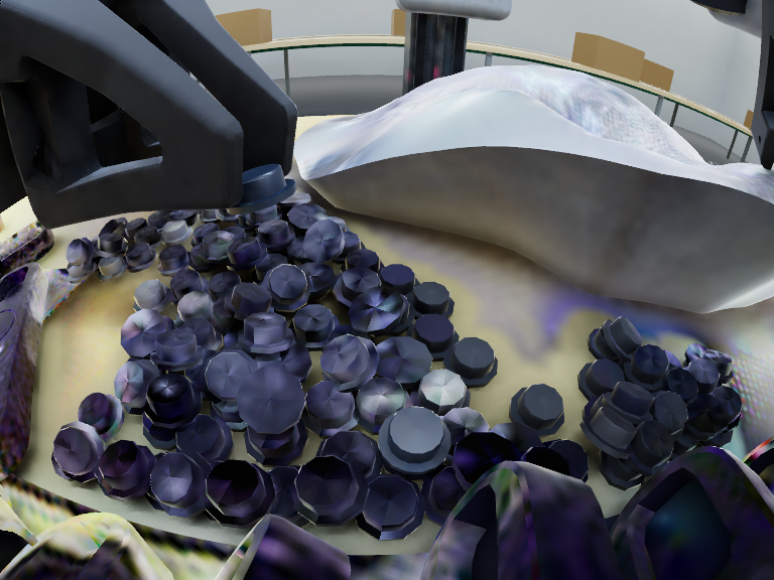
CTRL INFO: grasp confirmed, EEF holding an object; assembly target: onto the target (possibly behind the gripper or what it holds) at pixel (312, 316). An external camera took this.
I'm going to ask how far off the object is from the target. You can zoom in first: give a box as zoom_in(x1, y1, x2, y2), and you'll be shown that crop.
zoom_in(190, 150, 450, 410)
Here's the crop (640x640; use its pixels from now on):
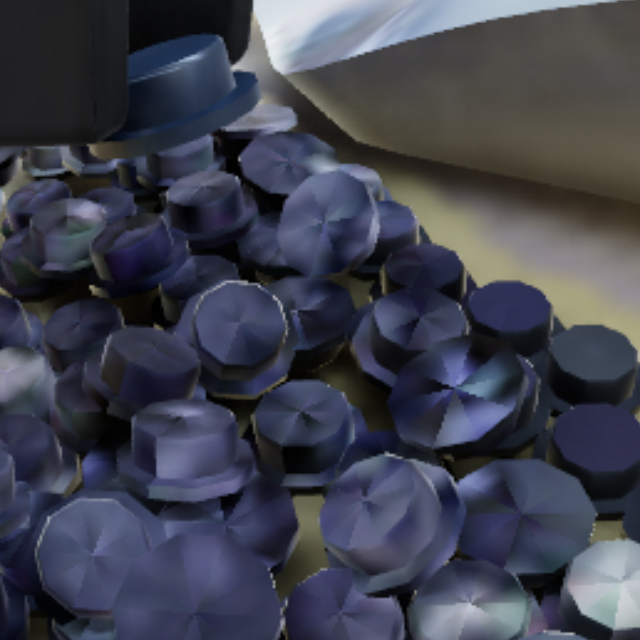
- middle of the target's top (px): (300, 410)
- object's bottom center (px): (175, 120)
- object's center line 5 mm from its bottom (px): (155, 56)
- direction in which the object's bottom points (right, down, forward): [0.16, 0.81, 0.56]
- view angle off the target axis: 45.3°
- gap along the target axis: 32.7 mm
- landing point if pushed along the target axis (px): (238, 434)
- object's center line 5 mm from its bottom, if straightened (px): (165, 57)
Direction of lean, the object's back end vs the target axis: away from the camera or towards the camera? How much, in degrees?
away, 9.6°
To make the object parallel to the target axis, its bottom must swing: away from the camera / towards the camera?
away
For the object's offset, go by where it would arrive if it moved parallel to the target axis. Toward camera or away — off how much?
1.6 mm toward the camera.
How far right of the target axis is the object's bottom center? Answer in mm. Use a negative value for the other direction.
-6.3
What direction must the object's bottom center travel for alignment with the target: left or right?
right
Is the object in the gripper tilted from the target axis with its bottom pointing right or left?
right
